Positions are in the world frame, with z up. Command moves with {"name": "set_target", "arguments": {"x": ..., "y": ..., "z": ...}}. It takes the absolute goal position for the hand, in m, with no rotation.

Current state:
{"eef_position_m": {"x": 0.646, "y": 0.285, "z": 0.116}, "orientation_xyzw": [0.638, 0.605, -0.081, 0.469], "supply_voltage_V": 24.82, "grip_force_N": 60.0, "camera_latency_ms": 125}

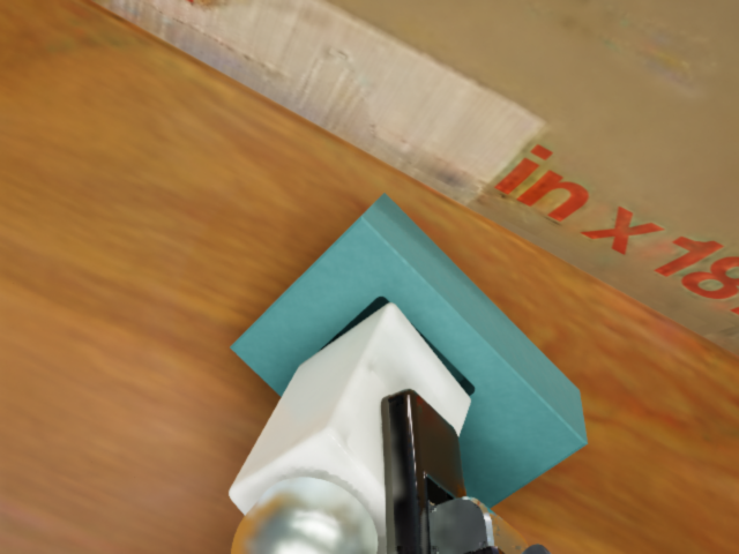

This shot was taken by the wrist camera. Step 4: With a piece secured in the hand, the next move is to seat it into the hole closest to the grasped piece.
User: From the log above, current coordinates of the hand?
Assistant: {"x": 0.646, "y": 0.285, "z": 0.116}
